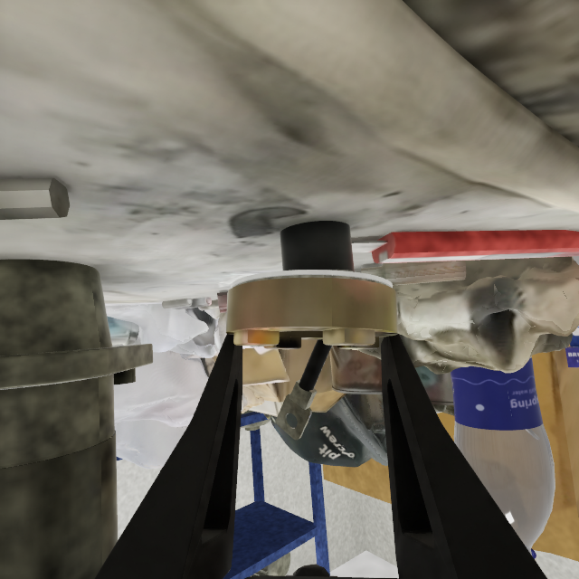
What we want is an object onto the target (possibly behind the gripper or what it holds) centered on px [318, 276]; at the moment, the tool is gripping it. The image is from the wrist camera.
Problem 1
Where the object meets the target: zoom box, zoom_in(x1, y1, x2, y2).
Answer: zoom_in(110, 219, 470, 579)
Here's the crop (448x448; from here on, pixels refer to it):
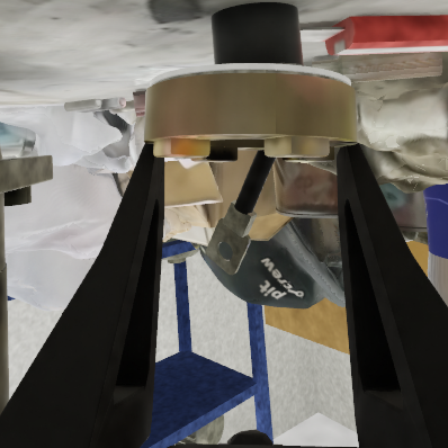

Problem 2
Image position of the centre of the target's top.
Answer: (259, 71)

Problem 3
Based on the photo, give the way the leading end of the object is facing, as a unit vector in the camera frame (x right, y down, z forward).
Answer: [0.01, -0.98, 0.19]

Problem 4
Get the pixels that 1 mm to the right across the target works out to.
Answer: 3.4

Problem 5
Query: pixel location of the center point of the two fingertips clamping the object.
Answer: (250, 147)

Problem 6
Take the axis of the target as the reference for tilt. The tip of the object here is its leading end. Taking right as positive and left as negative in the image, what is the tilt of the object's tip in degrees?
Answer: 4.6°

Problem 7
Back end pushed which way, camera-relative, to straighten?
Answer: Away from the camera.

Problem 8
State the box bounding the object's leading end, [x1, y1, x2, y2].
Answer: [150, 63, 351, 102]

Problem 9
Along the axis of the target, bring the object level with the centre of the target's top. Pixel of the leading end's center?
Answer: (247, 64)

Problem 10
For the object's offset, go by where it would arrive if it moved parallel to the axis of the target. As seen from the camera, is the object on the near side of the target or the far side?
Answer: near

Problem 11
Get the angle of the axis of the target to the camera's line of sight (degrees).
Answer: 81.8°

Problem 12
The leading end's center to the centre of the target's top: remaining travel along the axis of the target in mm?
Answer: 6.0 mm

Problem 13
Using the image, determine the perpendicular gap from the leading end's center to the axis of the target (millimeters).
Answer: 13.9 mm
